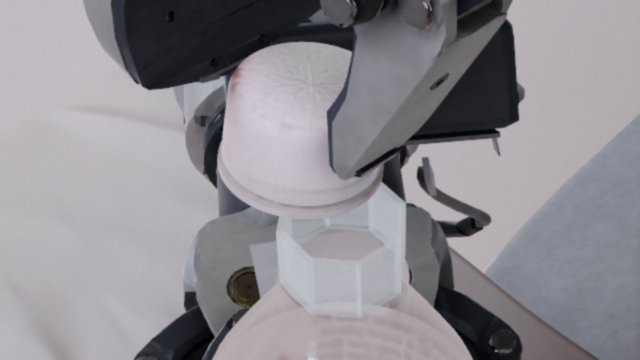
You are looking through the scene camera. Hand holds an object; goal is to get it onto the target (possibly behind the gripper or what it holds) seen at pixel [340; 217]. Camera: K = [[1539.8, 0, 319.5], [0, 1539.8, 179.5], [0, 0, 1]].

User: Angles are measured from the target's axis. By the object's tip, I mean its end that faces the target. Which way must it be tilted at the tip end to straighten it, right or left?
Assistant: right
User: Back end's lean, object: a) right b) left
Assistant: a
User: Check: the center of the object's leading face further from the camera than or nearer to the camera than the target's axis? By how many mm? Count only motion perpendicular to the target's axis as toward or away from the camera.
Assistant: 5.6 mm further
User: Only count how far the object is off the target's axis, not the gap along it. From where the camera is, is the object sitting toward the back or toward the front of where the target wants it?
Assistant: back
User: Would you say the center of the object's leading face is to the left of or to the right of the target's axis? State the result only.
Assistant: Left
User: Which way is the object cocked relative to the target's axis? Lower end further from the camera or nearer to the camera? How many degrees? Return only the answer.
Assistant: 6° nearer
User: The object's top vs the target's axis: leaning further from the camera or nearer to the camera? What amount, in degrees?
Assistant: 6° further
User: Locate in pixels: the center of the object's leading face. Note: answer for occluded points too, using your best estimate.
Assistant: [300, 164]
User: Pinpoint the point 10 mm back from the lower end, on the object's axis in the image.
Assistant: [304, 125]
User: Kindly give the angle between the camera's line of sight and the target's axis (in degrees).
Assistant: 43
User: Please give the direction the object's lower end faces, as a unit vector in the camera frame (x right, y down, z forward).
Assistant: [-0.08, 0.76, 0.64]
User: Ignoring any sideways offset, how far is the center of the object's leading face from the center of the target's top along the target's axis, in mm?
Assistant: 10.1 mm
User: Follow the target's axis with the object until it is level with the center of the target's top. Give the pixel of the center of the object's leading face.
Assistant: [302, 198]
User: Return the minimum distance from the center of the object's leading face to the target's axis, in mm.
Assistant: 9.6
